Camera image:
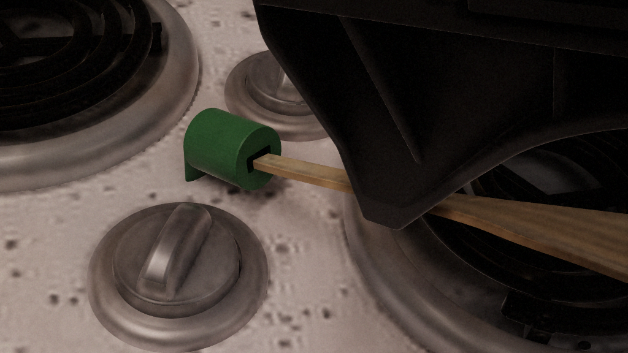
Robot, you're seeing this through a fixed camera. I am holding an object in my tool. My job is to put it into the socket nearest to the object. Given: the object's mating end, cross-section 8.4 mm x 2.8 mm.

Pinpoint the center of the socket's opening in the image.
(259, 158)
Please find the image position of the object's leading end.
(261, 160)
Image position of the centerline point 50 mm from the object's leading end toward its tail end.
(389, 191)
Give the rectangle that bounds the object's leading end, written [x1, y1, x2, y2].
[252, 152, 270, 168]
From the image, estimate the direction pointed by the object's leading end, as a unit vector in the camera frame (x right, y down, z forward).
[-0.75, -0.18, 0.64]
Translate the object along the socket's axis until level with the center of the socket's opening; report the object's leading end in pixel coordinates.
(258, 159)
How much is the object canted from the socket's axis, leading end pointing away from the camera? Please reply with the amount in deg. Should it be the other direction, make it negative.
6
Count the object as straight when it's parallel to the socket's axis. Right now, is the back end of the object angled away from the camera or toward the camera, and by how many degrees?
Toward the camera, 6 degrees
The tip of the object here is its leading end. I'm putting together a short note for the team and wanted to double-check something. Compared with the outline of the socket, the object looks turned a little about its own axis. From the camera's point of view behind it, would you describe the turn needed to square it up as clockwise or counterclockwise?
Counterclockwise
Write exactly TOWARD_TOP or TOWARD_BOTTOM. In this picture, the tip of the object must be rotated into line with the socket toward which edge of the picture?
TOWARD_TOP
